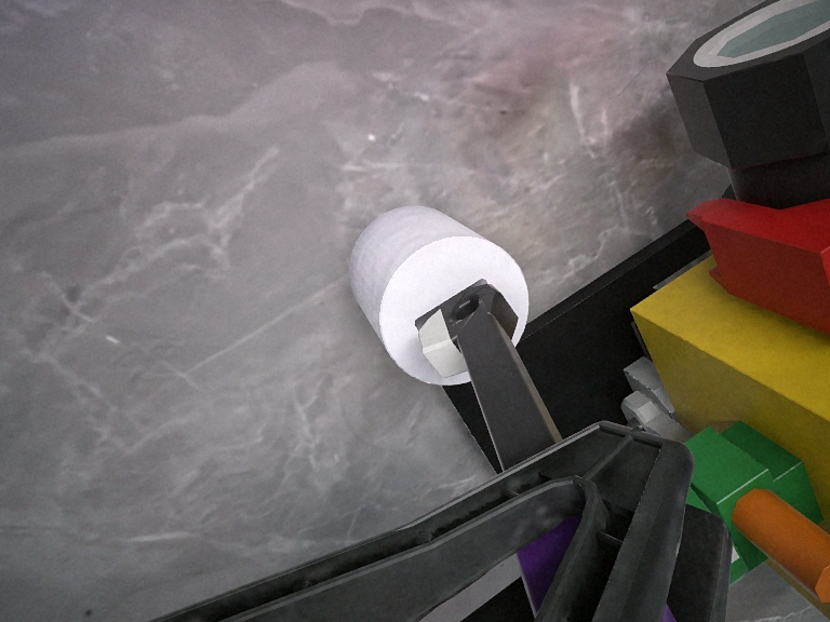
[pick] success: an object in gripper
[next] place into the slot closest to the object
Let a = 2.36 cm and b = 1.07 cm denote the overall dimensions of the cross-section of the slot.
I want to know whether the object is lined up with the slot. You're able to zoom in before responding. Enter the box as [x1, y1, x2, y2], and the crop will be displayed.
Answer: [250, 130, 640, 520]
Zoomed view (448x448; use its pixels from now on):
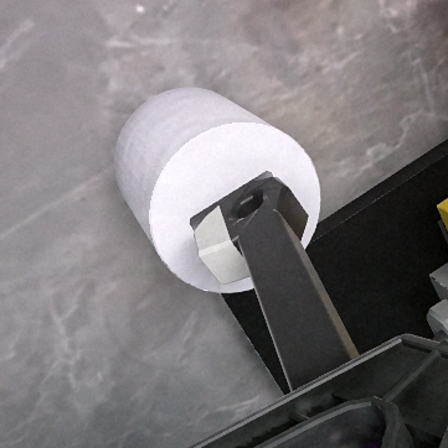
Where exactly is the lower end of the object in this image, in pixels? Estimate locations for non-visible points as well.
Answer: [244, 209]
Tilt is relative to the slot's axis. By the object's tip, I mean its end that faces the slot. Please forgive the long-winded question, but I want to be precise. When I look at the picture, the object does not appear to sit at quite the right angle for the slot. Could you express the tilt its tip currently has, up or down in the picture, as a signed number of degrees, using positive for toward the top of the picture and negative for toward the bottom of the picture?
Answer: +5.4°
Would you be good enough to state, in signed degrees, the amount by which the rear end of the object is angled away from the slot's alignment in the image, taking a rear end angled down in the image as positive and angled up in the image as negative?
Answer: +5.4°
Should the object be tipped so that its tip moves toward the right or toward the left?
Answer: Its tip should move toward the left.
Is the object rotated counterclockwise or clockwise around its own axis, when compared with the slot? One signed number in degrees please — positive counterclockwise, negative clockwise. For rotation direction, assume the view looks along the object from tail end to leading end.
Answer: +7.1
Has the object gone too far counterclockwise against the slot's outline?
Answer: Yes
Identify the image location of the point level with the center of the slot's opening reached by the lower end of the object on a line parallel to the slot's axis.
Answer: [221, 187]
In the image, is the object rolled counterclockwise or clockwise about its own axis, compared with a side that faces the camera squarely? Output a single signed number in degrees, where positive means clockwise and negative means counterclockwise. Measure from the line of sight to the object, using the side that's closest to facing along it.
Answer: -13.1
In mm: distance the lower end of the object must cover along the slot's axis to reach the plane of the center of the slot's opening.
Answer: 16.8 mm
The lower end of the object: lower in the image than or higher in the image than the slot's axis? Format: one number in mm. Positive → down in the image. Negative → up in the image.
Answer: -6.4
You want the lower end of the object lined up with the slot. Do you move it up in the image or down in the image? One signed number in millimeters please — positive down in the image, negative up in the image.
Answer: +6.4
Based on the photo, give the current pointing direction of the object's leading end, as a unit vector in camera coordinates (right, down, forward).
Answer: [-0.10, -0.41, 0.91]
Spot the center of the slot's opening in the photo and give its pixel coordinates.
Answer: [238, 211]
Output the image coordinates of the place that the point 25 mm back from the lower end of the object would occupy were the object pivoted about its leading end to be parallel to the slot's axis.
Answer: [287, 250]
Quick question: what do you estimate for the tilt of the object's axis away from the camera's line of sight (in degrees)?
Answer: 26.3
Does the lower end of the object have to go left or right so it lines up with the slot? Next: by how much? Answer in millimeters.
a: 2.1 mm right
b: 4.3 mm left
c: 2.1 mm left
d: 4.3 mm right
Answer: d
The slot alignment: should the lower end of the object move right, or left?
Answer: Right
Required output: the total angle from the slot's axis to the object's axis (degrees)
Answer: 10.7
